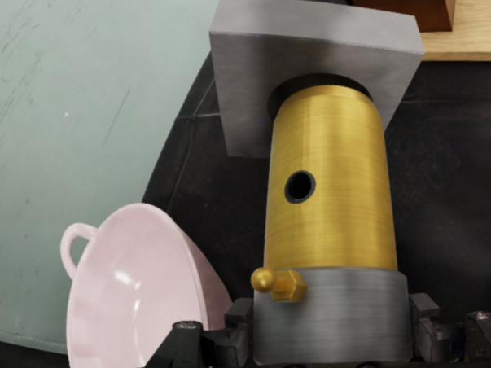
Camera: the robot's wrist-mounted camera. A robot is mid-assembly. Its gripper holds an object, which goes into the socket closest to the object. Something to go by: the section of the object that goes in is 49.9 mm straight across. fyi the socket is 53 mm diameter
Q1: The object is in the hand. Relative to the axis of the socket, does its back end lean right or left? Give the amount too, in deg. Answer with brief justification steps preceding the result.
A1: Leading end at (328, 117)
50 mm back along its center line: (329, 219)
If it were straight, that would be at (331, 220)
The difference has a component of 1.6 px left
At about 2.51 px/mm, that's 1.6 / 2.51 = 0.6 mm
Its back end leans asin(0.6 / 50) = 1° that way, so its leading end points right
So: Left, 1°
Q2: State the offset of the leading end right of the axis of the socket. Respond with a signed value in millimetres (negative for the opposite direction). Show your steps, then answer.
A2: Leading end at (328, 117), socket at (320, 109)
Gap along the axis ≈ 8.6 mm
Pushed straight in, it lands at (327, 103)
Its miss has a component of 7.6 px right
Scale that way ≈ 2.04 px/mm
Offset = 7.6 / 2.04 = 3.7 mm
So: 3.7
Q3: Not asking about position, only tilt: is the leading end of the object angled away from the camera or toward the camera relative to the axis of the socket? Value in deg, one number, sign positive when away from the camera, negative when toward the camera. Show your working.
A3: Leading end at (328, 117)
50 mm back along its center line: (329, 219)
If it were straight, that would be at (331, 220)
The difference has a component of 0.7 px toward the camera
At about 0.79 px/mm, that's 0.7 / 0.79 = 0.9 mm
Its back end leans asin(0.9 / 50) = 1° that way, so its leading end points away from the camera
So: 1
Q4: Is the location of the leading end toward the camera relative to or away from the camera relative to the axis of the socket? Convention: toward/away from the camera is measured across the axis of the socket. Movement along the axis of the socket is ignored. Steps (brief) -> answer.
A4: Leading end at (328, 117), socket at (320, 109)
Gap along the axis ≈ 8.6 mm
Pushed straight in, it lands at (327, 103)
Its miss has a component of 6.3 px toward the camera
Scale that way ≈ 1.24 px/mm
Offset = 6.3 / 1.24 = 5.1 mm
So: Toward
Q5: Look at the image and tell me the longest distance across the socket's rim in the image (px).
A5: 107 px
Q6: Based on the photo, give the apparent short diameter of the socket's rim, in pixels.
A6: 65 px
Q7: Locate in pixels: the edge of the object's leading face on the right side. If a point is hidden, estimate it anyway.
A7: (377, 117)
